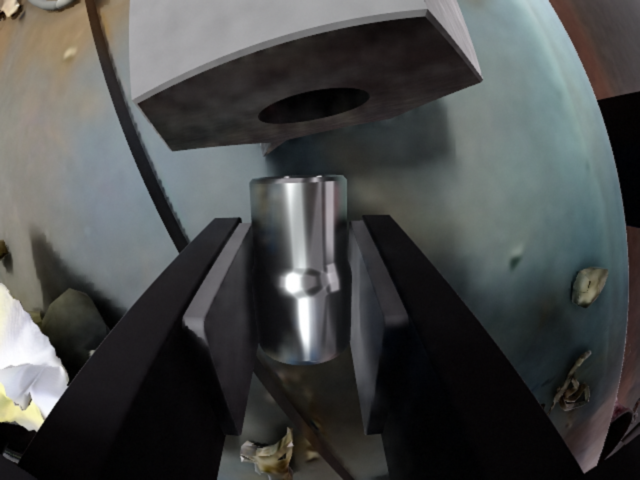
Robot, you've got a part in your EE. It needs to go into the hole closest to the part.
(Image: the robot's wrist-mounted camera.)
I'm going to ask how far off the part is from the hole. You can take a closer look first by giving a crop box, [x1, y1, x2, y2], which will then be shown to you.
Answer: [50, 20, 400, 370]
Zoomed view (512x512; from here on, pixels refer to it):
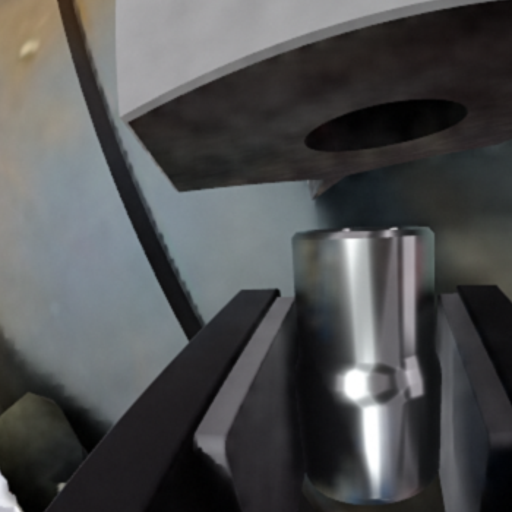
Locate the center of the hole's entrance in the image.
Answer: [386, 128]
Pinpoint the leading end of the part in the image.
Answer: [362, 228]
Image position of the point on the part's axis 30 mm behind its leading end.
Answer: [370, 425]
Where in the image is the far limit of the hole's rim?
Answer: [386, 145]
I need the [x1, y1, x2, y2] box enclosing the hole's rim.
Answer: [304, 99, 467, 151]
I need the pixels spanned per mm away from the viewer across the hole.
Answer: 1.7
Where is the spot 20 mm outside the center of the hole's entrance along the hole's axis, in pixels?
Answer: [413, 261]
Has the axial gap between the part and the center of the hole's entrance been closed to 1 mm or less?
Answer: No
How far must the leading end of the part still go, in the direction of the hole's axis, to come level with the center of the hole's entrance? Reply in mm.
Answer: 14 mm
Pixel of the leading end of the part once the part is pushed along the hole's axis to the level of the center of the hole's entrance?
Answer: [343, 133]
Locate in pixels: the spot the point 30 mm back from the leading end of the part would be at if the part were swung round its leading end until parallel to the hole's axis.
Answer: [403, 427]
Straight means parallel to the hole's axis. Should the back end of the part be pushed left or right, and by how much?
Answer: Right, 10°
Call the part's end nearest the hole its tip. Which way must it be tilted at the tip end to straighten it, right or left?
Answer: left
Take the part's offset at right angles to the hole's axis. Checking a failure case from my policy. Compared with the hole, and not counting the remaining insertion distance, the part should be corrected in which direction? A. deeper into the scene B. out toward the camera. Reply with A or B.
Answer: A
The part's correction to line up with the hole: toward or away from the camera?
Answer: Away
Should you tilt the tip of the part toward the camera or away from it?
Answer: away
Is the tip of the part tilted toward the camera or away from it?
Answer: toward
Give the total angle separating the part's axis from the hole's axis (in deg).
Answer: 10°
